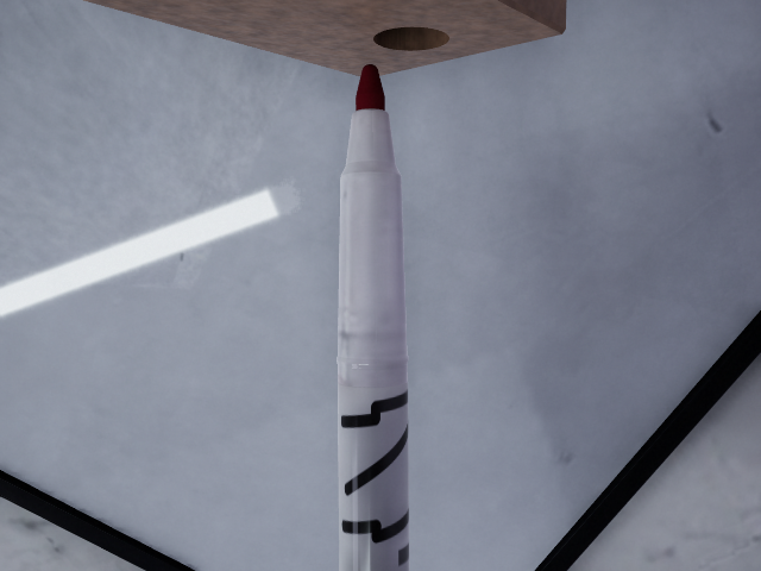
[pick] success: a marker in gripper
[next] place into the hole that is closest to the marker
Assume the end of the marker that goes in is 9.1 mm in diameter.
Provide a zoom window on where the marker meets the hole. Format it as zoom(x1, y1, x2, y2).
zoom(210, 0, 540, 330)
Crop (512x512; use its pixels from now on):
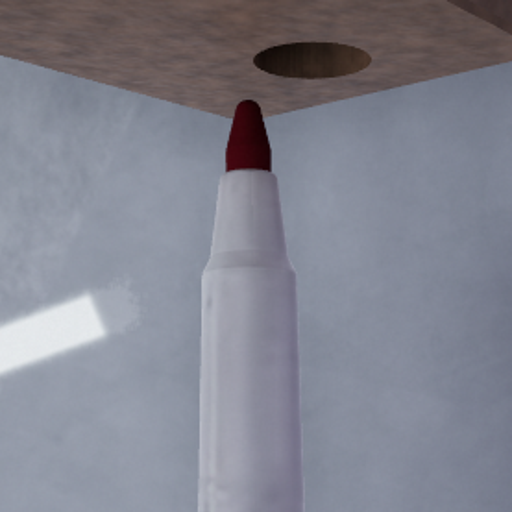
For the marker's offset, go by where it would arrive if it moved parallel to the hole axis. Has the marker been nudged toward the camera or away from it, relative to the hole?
Away from it
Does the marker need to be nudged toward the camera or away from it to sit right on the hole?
Toward it
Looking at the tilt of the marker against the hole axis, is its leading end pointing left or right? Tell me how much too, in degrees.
left, 1.0°
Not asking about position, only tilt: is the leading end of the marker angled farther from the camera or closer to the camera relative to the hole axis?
farther
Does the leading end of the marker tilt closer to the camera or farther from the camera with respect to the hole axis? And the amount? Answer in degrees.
farther, 3.7°
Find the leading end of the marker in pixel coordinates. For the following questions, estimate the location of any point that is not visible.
(248, 101)
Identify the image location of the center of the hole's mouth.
(312, 61)
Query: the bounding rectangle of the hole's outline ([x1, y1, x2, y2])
[253, 41, 371, 78]
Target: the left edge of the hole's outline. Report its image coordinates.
(253, 61)
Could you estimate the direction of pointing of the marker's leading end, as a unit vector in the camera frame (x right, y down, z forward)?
[-0.01, -1.00, -0.01]
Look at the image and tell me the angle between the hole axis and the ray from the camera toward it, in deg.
73.0°
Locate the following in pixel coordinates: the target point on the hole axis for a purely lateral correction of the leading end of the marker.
(311, 96)
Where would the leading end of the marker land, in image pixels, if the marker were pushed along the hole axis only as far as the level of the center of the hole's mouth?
(248, 67)
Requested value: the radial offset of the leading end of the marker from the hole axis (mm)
5.6 mm
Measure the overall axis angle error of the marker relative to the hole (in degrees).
3.8°
